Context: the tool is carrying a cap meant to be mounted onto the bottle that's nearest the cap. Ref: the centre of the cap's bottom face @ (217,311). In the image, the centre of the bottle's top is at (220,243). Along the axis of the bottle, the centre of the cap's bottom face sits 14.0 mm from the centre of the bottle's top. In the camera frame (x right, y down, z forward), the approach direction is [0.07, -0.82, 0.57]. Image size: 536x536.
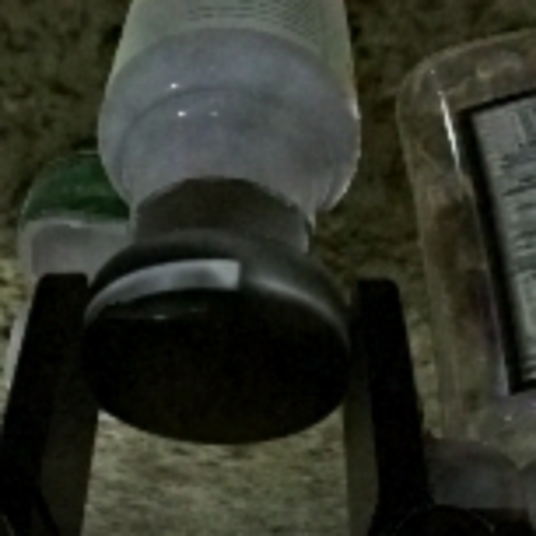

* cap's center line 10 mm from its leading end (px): (213,366)
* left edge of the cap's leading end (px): (89,302)
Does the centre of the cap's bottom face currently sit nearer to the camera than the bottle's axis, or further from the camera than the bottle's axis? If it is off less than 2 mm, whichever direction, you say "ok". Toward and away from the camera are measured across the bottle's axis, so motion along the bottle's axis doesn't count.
ok
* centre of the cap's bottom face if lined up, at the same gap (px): (214,312)
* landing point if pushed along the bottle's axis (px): (222,242)
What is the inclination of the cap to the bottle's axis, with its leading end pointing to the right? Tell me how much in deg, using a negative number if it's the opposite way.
-1
